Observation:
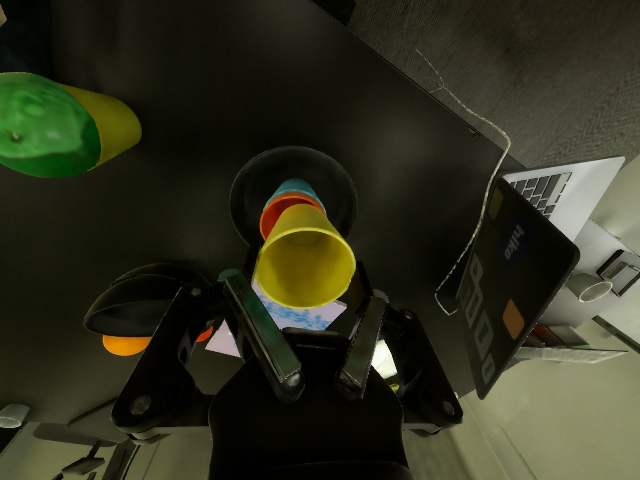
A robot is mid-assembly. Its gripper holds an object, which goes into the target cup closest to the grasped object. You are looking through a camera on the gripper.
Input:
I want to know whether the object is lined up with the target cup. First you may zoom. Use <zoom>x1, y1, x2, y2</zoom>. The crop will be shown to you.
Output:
<zoom>210, 140, 390, 320</zoom>
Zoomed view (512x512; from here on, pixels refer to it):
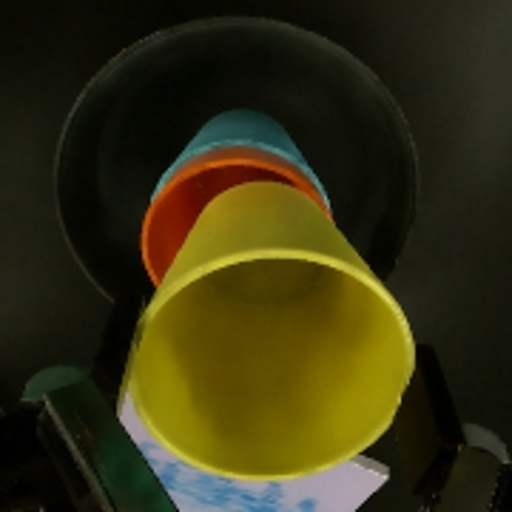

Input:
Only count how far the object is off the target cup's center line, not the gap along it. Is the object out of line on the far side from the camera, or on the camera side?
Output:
On the camera side, 5 mm.

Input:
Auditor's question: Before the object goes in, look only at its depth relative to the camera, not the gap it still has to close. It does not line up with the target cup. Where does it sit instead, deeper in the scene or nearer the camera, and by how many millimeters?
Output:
Nearer the camera, 5 mm

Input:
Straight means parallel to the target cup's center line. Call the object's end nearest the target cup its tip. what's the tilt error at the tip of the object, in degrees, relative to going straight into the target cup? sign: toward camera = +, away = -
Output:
-3°
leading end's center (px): [263, 246]
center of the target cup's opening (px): [240, 251]
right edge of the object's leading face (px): [332, 246]
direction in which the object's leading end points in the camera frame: [-0.11, -0.48, 0.87]
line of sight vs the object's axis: 26 degrees
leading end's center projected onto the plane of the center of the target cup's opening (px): [262, 240]
